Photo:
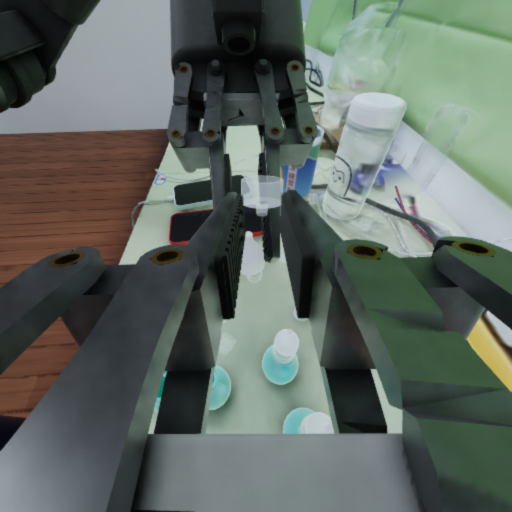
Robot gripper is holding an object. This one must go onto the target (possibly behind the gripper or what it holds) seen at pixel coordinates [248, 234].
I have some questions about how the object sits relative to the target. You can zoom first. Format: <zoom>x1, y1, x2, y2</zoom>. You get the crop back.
<zoom>220, 170, 320, 270</zoom>
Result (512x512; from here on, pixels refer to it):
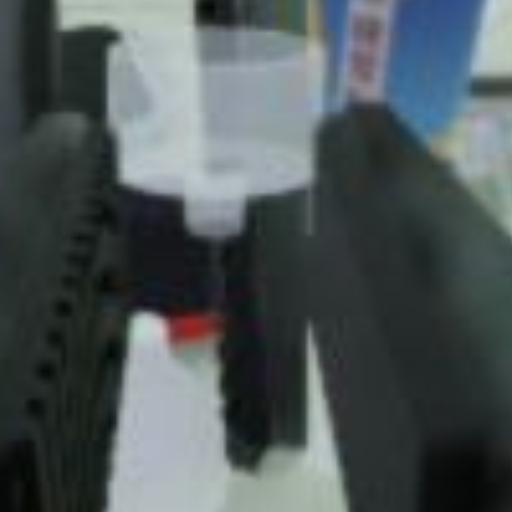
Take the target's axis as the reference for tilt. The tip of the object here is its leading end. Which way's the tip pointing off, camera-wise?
Toward the camera.
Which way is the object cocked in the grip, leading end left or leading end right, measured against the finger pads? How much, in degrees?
Left, 2°
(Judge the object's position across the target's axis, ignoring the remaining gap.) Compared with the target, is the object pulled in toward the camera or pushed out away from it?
Pulled in
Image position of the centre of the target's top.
(145, 328)
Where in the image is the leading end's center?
(214, 228)
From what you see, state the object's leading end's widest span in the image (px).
56 px
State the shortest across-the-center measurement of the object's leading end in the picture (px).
18 px
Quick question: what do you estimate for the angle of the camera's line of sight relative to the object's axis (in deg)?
71°
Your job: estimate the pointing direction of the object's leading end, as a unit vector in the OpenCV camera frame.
[0.00, 0.87, 0.49]
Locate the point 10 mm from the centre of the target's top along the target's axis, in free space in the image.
(142, 258)
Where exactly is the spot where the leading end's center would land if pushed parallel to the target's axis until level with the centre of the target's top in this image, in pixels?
(212, 339)
